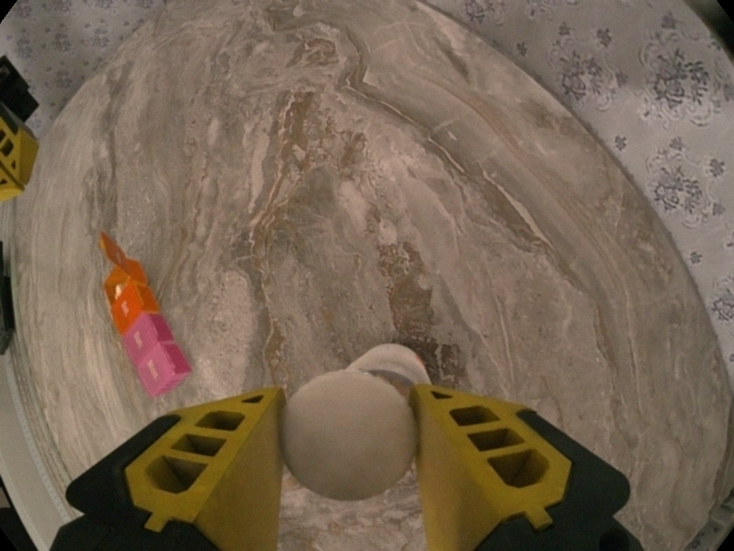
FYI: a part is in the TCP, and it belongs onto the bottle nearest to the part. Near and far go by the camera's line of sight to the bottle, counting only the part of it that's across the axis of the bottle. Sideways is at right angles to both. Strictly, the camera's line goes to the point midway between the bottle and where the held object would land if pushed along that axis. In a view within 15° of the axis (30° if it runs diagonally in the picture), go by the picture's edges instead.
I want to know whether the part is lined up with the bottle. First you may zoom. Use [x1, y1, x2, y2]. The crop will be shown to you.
[220, 270, 480, 530]
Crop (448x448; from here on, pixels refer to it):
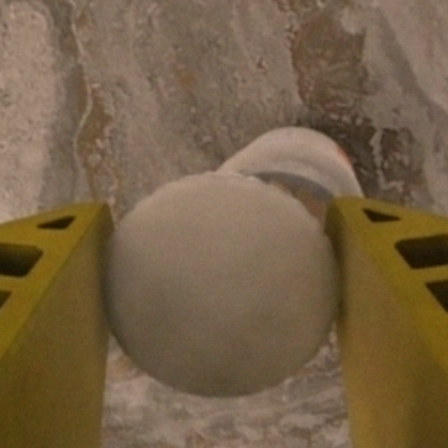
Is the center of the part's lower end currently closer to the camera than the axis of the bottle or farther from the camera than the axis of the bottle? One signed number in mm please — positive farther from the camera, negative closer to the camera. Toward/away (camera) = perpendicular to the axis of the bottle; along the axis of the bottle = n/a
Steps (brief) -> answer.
Leading end at [220, 275], bottle at [274, 250]
Gap along the axis ≈ 12.1 mm
Pushed straight on, it lands at [230, 256]
Its miss has a component of 22.0 px farther from the camera
Scale that way ≈ 4.3 px/mm
Offset = 22.0 / 4.3 = 5.1 mm
So: 5.1
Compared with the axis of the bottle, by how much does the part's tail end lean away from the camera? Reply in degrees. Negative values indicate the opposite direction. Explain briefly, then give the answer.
If it were straight, the part would be seen about 23° from end-on
It's seen about 12° from end-on
Its tail end leans 23 - 12 = 11° closer to the camera, so its leading end points farther from the camera
So: -11
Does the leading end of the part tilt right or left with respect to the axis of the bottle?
Left
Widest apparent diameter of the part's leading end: 212 px
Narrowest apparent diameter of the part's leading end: 198 px
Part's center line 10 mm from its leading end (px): [219, 286]
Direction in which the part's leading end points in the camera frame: [-0.05, 0.30, 0.95]
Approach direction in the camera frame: [0.13, 0.15, 0.98]
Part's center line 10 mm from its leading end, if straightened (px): [209, 293]
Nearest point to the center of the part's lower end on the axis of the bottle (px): [268, 269]
